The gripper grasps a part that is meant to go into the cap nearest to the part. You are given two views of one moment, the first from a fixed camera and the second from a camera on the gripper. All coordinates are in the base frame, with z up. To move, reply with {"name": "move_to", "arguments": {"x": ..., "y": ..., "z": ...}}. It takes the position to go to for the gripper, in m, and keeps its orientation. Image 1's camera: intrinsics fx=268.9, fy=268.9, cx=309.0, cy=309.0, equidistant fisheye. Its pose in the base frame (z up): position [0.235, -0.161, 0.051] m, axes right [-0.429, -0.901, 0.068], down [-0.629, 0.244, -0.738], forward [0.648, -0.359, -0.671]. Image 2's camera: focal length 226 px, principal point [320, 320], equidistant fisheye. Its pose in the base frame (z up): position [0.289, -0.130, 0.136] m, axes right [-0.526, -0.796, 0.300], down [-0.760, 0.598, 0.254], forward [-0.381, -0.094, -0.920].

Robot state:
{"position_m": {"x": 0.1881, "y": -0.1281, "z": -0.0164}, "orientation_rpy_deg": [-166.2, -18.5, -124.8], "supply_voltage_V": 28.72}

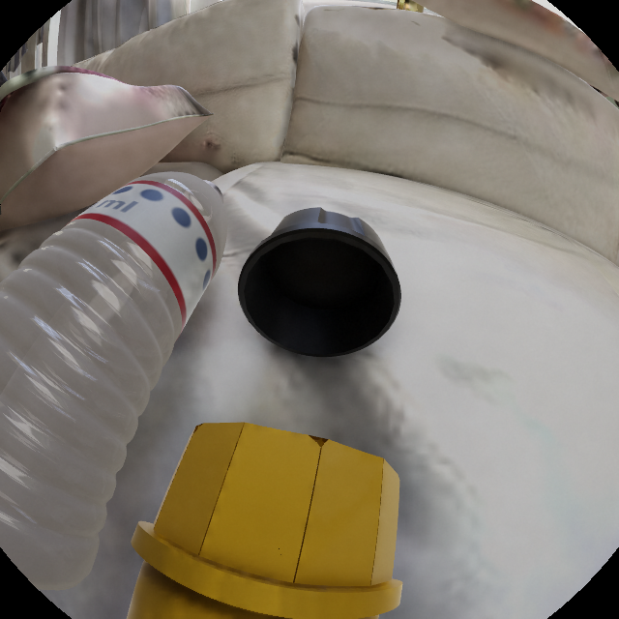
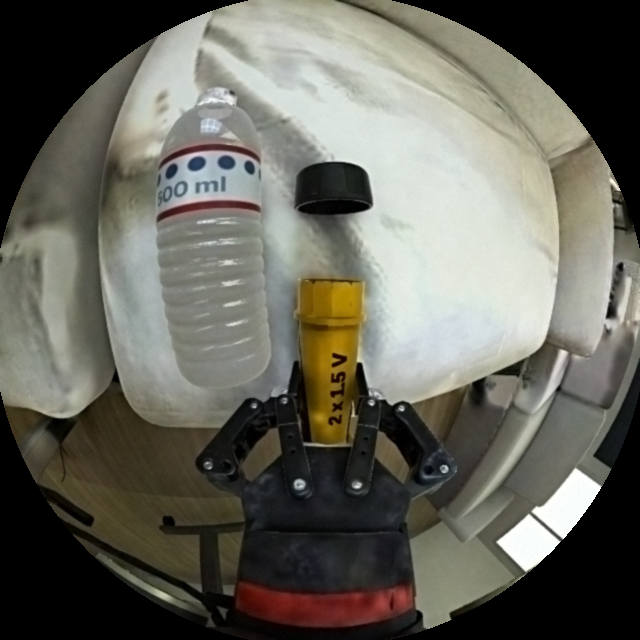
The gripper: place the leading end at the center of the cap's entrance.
{"name": "move_to", "arguments": {"x": 0.2292, "y": -0.1548, "z": -0.0116}}
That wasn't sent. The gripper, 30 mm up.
{"name": "move_to", "arguments": {"x": 0.1881, "y": -0.1281, "z": 0.0136}}
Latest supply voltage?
28.72 V
